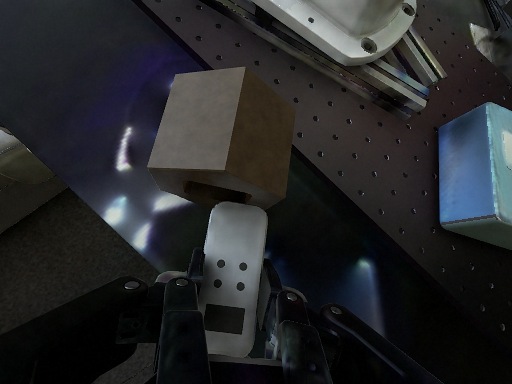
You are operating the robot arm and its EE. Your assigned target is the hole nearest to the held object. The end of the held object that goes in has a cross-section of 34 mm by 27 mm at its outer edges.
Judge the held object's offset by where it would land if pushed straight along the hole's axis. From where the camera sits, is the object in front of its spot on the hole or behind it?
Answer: behind
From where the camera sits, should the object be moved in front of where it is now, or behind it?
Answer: in front
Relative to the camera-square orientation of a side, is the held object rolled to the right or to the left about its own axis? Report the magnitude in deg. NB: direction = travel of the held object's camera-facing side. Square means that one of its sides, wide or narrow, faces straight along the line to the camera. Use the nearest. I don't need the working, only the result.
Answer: Left, 0.2°
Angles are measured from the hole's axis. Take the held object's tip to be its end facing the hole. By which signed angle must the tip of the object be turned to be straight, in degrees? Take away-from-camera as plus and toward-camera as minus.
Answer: -1.9°
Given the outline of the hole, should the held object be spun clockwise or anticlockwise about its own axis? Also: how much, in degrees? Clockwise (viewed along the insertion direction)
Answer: Clockwise, 8.7°
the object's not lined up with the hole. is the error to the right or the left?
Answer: to the right
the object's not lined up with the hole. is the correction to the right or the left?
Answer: to the left
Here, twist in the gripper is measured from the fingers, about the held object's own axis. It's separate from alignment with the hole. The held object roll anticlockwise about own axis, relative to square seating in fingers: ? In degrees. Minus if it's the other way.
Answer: +7.0
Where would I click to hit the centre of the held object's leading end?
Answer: (241, 207)
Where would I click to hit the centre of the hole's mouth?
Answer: (216, 193)
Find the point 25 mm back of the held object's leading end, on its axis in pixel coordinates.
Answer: (235, 246)
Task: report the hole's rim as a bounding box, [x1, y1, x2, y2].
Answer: [181, 178, 254, 205]
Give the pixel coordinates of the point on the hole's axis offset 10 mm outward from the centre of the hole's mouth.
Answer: (213, 210)
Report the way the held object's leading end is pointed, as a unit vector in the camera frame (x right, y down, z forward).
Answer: [0.13, -0.94, 0.31]
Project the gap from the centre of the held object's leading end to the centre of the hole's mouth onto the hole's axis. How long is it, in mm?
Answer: 2.0 mm
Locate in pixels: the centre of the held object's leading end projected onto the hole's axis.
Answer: (215, 197)
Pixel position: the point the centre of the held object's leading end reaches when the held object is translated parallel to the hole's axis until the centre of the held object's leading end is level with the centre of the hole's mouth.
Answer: (241, 204)
